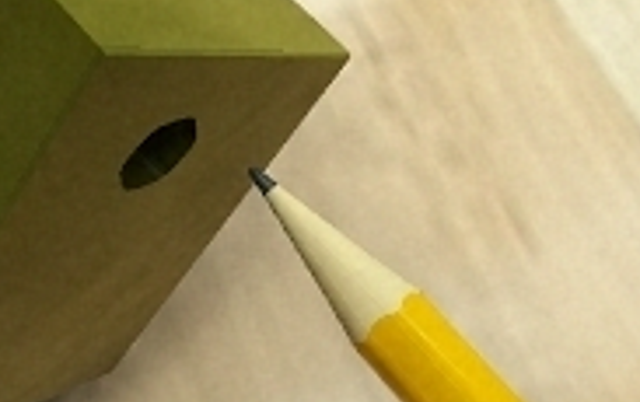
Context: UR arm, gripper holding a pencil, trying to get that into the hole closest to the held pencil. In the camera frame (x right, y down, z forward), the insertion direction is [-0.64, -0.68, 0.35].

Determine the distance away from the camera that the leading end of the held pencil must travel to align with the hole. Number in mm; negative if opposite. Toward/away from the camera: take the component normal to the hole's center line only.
-1.8
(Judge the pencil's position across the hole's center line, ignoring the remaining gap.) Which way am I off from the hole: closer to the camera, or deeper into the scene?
Deeper into the scene.
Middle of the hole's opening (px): (159, 154)
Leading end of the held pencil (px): (249, 167)
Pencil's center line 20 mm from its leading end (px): (401, 335)
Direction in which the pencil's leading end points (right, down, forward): [-0.64, -0.71, 0.30]
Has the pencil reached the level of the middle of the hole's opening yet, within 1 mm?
No
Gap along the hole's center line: 6.2 mm
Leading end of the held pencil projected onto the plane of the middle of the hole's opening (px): (207, 121)
